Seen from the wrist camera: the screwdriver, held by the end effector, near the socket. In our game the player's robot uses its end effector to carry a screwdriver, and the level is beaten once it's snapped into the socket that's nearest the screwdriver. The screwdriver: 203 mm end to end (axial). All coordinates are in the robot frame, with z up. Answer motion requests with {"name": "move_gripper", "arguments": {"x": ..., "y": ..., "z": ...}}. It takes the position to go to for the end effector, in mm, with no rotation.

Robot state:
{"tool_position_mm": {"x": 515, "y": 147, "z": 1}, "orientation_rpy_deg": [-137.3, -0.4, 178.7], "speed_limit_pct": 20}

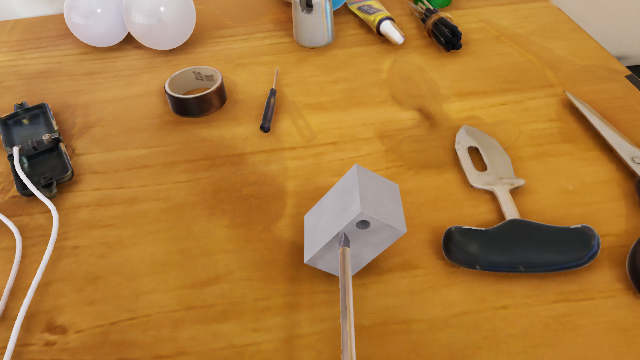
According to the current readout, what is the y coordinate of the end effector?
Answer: 147

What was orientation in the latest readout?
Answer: [-137.3, -0.4, 178.7]
